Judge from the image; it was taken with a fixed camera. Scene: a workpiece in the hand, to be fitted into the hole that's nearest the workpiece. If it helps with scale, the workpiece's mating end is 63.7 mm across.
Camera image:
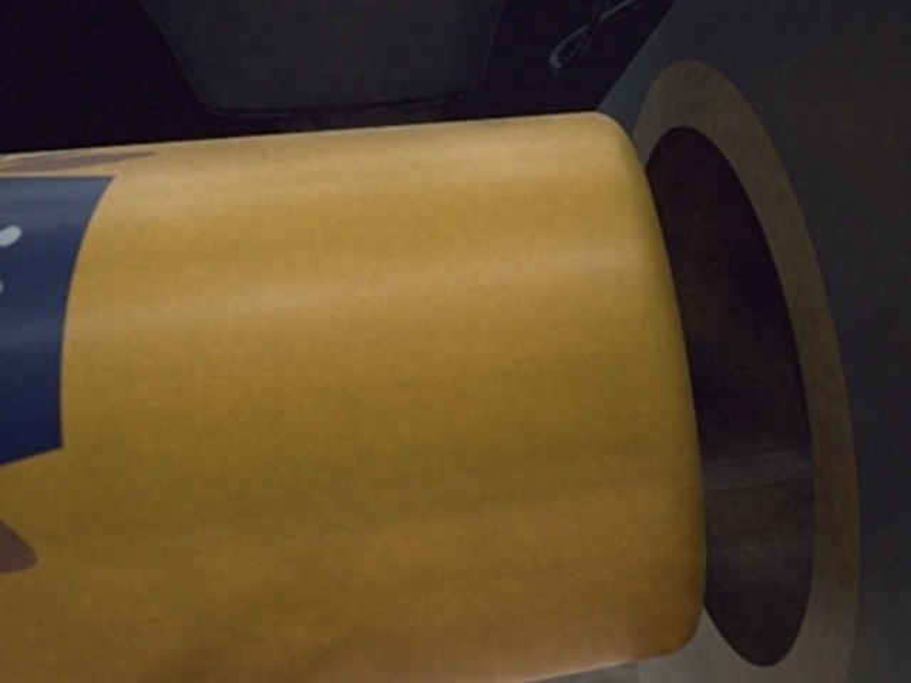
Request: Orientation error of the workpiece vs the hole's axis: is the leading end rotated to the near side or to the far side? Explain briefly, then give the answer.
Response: If it were straight, the workpiece would be seen about 78° from end-on
It's seen about 83° from end-on
Its tail end leans 83 - 78 = 5° to the far side, so its leading end points to the near side
Answer: Near side
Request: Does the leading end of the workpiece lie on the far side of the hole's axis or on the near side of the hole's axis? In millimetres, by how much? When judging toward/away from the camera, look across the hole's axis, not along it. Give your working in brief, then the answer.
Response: Leading end at [646, 373], hole at [694, 389]
Gap along the axis ≈ 7.5 mm
Pushed straight in, it lands at [711, 365]
Its miss has a component of 20.8 px to the near side
Scale that way ≈ 2.44 px/mm
Offset = 20.8 / 2.44 = 8.5 mm
Answer: Near side, 8.5 mm
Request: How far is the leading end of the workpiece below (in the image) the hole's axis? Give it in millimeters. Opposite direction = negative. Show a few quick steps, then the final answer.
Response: Leading end at [646, 373], hole at [694, 389]
Gap along the axis ≈ 7.5 mm
Pushed straight in, it lands at [711, 365]
Its miss has a component of 21.7 px toward the top of the picture
Scale that way ≈ 8.34 px/mm
Offset = 21.7 / 8.34 = 2.6 mm
Answer: -2.6
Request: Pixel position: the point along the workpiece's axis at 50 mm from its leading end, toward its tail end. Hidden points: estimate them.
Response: [234, 426]
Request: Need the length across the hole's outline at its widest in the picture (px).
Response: 547 px
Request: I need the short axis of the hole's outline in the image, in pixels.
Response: 162 px
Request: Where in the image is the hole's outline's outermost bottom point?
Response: [734, 651]
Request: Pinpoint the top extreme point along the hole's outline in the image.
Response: [656, 143]
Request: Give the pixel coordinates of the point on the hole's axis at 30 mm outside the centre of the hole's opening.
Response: [458, 419]
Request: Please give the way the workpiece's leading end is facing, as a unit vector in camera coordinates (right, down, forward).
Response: [0.98, -0.14, -0.12]
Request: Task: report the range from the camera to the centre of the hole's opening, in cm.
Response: 9.8 cm
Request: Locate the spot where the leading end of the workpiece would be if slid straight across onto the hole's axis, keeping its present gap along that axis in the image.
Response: [634, 397]
